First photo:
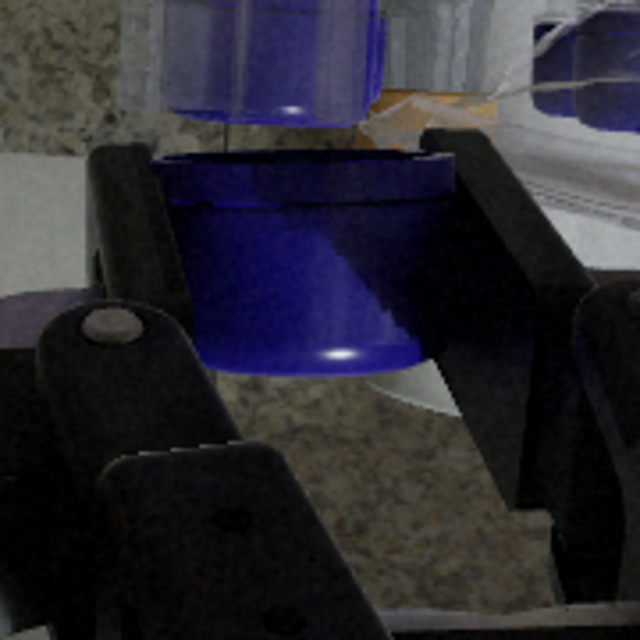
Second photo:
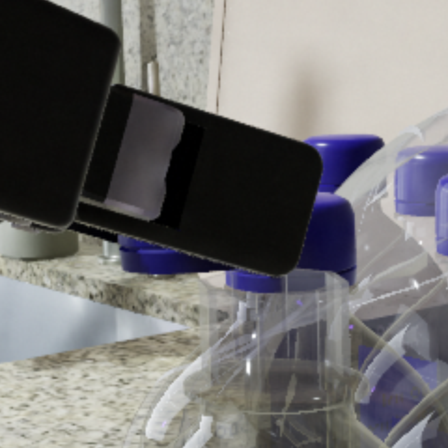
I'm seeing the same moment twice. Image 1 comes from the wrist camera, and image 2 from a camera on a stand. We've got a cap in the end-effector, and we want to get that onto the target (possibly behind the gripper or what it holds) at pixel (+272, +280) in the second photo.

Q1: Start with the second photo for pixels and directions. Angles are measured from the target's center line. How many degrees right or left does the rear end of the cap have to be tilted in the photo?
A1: 3° right.

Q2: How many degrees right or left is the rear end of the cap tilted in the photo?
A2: 3° left.

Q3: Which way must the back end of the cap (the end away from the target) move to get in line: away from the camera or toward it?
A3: Toward it

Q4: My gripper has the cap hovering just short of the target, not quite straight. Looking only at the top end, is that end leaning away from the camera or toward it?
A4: Away from the camera.

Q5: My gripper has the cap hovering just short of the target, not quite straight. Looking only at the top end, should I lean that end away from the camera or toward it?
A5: Toward the camera.

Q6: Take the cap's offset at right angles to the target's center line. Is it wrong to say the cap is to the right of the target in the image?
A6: Yes

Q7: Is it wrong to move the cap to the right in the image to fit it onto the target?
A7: No
